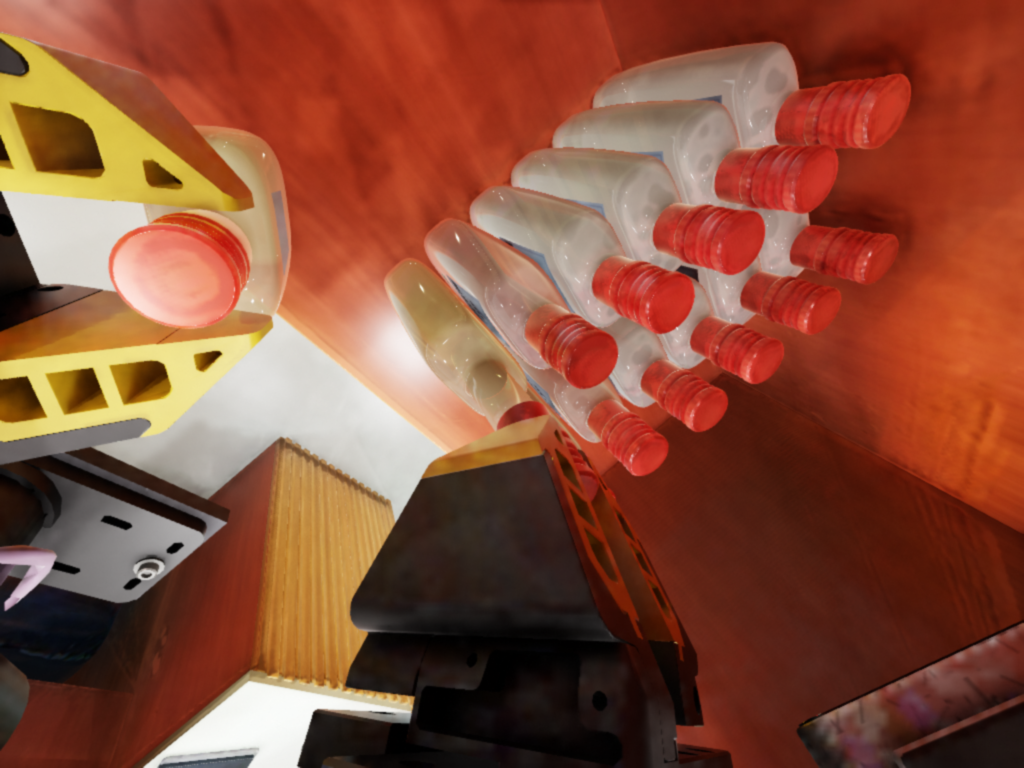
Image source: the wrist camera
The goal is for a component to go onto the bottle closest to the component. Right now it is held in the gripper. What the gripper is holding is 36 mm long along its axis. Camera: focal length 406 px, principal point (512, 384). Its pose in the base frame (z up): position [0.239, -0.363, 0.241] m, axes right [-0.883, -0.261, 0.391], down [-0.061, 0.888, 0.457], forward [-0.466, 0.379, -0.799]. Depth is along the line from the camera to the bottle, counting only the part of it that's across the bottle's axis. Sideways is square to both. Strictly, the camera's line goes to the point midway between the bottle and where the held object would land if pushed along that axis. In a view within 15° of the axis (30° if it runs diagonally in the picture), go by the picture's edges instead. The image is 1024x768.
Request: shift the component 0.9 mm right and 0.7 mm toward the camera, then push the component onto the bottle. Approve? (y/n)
No. That move goes the wrong way. Swing the component's rear end 5 degrees right and 5 degrees toward the camera, pivoting on its leading end. Shift the component 0.9 mm left and 0.7 mm toward the camera. Then slide it straight on.
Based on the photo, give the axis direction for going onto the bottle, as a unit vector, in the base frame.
[0.00, 0.00, -1.00]
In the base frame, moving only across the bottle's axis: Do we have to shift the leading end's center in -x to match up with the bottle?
No
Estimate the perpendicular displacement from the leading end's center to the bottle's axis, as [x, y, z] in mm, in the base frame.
[1.2, 0.2, 0.0]
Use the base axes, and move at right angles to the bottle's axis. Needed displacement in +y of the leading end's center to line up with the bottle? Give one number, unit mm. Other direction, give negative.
+0.2
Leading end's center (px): (522, 422)
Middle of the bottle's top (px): (515, 417)
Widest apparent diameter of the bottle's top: 49 px
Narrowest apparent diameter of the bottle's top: 37 px
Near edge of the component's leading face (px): (510, 406)
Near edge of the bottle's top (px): (503, 402)
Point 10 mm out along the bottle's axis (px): (526, 432)
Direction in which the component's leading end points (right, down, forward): [-0.35, -0.56, 0.75]
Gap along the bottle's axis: 4.0 mm
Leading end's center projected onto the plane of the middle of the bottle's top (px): (518, 417)
